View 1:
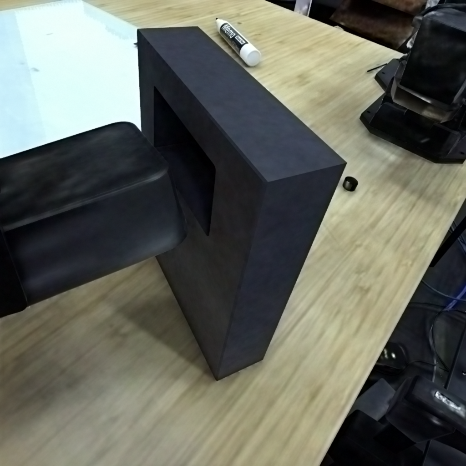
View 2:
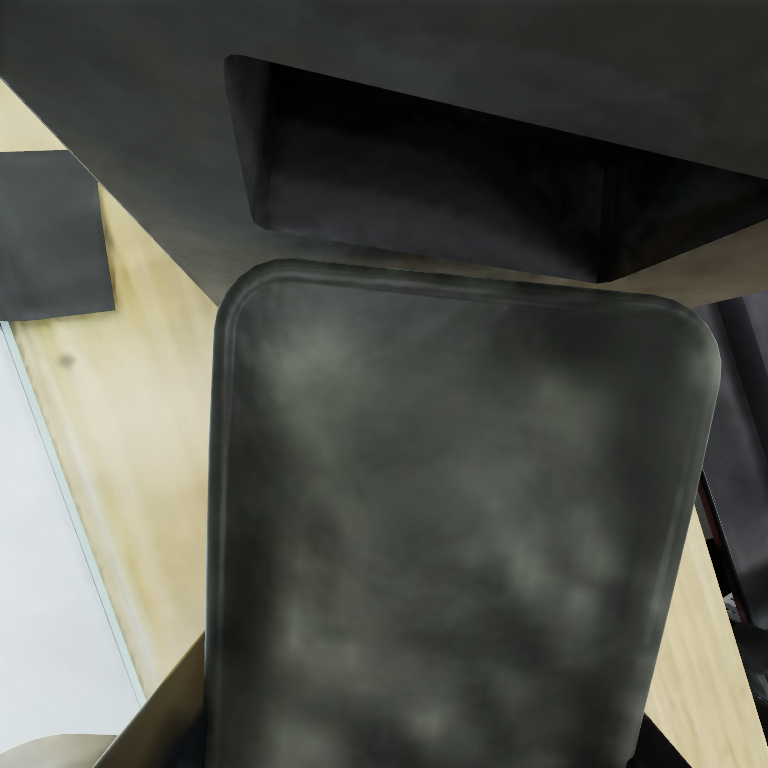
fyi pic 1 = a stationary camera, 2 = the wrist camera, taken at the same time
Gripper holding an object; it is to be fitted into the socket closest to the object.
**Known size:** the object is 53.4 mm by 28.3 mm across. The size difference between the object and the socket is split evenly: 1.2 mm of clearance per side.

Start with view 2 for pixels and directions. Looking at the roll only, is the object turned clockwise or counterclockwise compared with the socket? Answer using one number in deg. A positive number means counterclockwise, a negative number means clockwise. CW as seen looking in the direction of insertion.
11.8

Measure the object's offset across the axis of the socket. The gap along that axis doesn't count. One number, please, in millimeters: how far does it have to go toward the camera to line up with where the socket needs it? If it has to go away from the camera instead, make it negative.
+5.6 mm

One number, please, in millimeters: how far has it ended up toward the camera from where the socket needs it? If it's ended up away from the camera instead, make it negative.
-5.6 mm

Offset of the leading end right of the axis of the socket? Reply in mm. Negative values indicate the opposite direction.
-3.1

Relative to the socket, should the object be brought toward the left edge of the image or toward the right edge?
It should be brought toward the right edge.

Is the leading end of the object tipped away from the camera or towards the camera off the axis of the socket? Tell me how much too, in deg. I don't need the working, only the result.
Towards, 9.2 deg

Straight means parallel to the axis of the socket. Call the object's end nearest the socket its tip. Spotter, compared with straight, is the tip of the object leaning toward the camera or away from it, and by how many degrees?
Toward the camera, 9.2°

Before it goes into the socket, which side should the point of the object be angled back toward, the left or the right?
It should be angled back toward the left.

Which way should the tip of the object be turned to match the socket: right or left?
Left
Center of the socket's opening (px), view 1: (179, 158)
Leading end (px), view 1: (162, 174)
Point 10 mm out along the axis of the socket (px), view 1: (153, 163)
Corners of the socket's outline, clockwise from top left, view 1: (152, 83), (217, 169), (208, 238), (154, 150)
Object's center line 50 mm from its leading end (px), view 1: (23, 223)
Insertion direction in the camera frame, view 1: [0.87, -0.26, 0.41]
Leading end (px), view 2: (455, 282)
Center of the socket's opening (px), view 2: (486, 215)
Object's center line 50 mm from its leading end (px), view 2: (412, 634)
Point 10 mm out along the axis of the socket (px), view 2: (480, 299)
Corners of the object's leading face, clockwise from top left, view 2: (246, 240), (710, 287), (581, 308), (307, 279)
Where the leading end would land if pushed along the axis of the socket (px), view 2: (459, 235)
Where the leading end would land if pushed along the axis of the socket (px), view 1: (178, 170)

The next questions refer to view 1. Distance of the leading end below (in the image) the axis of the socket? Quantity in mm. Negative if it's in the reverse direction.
4.4
